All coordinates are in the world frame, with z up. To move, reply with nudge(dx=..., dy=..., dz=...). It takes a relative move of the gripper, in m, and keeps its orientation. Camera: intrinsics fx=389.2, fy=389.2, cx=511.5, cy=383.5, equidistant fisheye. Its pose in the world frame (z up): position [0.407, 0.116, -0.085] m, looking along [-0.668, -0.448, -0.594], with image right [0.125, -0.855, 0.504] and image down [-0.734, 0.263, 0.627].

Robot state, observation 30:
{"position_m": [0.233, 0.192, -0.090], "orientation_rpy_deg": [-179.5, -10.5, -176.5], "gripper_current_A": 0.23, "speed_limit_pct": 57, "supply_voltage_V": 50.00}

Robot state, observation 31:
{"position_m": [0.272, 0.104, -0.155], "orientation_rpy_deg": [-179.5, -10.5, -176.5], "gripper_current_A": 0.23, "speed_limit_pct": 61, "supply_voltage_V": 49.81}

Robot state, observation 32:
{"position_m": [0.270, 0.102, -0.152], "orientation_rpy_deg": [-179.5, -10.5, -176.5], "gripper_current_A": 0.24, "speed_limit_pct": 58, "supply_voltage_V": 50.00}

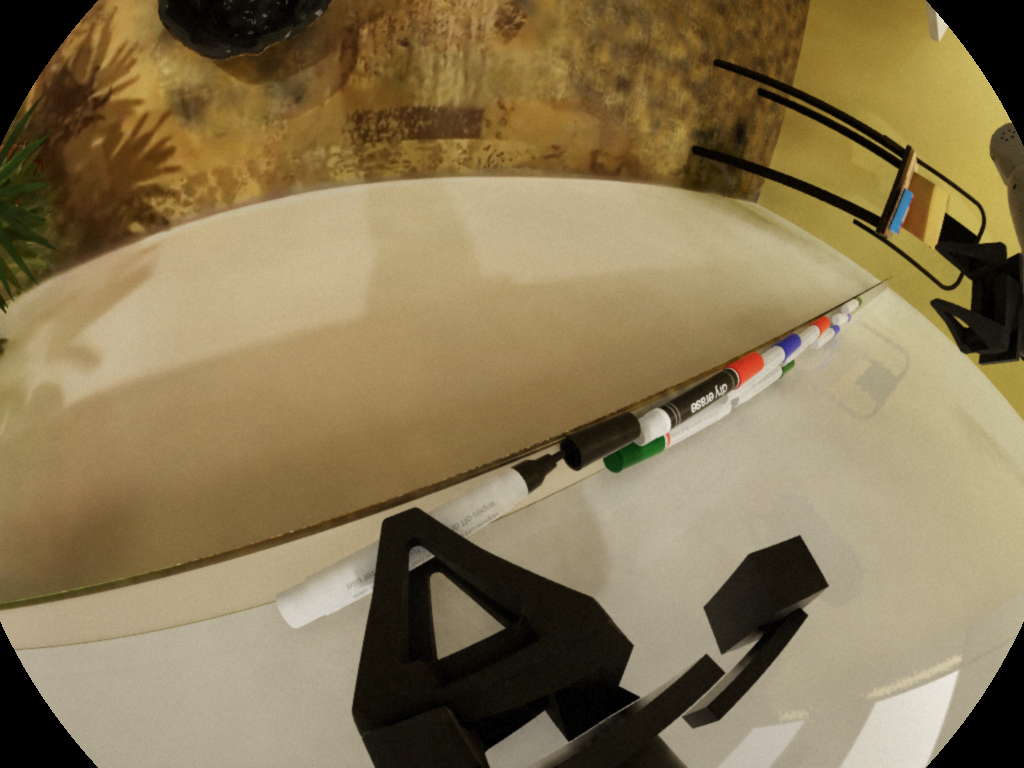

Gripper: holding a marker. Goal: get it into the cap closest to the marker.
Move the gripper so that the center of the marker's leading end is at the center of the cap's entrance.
nudge(dx=-0.003, dy=-0.005, dz=0.000)

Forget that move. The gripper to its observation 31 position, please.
nudge(dx=0.002, dy=0.002, dz=-0.003)

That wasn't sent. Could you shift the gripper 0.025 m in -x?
nudge(dx=-0.025, dy=0.000, dz=0.000)
